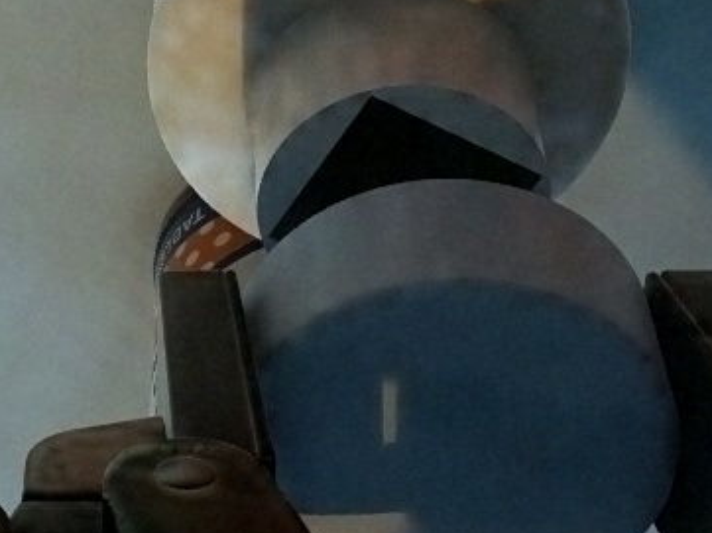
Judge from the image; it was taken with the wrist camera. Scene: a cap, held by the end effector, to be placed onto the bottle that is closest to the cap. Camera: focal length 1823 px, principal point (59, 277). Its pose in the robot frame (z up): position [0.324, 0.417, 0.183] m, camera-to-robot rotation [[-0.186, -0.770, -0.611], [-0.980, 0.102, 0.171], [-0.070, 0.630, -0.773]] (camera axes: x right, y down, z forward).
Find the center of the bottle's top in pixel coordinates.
(402, 207)

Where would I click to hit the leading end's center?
(437, 354)

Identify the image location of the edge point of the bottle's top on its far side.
(417, 317)

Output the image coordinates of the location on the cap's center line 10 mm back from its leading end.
(444, 422)

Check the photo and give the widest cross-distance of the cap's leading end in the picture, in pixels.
423

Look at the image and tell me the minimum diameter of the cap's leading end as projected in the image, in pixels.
329

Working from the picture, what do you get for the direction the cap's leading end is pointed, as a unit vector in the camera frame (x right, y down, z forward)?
[0.10, -0.58, 0.81]

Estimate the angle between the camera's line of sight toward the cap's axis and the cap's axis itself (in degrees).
38

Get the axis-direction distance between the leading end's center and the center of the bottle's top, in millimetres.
25.8

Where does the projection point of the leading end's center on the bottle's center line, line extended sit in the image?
(422, 369)

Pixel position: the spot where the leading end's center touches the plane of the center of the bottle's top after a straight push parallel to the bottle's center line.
(415, 193)

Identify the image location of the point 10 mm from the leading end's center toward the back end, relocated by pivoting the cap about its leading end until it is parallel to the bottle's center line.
(447, 427)

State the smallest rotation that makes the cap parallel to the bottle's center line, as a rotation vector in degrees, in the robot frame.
[1, -4, 0]

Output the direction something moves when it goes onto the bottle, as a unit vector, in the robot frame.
[0.00, 0.00, -1.00]

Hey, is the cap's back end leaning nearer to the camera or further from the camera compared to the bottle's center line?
Nearer

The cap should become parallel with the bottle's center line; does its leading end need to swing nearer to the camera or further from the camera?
Nearer

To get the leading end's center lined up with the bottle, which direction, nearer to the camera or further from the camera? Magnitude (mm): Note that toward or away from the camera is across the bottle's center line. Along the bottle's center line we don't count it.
1.7 mm further

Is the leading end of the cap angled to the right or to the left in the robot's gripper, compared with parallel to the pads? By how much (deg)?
6° right

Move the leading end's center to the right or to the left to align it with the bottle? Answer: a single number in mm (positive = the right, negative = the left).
-1.5

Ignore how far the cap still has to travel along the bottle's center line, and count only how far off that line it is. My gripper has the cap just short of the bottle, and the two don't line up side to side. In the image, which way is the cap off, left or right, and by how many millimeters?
Right, 1.5 mm

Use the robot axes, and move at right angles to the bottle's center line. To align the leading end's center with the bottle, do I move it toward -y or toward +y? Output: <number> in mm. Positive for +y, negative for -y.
1.5
